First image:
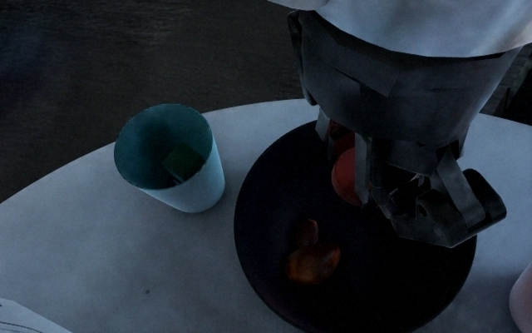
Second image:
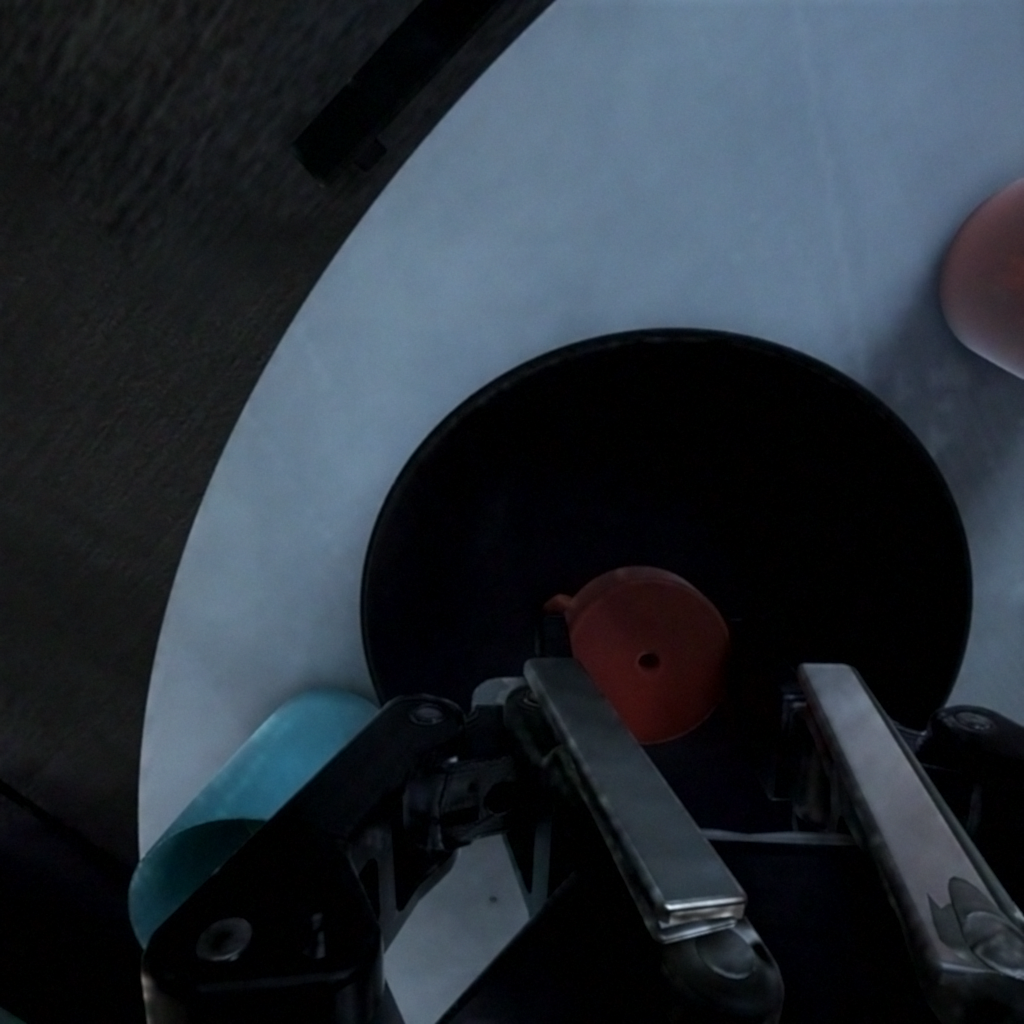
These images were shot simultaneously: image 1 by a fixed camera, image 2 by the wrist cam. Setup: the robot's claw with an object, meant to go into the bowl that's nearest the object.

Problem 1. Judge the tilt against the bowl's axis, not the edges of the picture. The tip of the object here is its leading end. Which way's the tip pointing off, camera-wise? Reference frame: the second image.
Away from the camera.
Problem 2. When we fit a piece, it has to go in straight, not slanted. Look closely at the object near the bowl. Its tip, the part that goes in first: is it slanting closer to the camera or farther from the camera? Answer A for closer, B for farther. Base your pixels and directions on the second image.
B
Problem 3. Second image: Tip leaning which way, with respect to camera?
Away from the camera.
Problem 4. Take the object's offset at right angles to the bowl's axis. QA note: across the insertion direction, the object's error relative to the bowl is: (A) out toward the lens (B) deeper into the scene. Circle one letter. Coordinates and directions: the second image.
A
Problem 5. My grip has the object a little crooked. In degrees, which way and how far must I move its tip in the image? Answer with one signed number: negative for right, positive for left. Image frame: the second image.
-8°
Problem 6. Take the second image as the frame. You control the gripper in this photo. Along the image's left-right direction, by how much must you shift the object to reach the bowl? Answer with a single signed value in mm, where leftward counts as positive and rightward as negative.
-5.0 mm
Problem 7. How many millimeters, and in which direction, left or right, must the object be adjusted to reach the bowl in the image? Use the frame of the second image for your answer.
5.0 mm, right
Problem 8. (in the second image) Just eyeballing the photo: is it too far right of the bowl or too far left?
It's too far left.
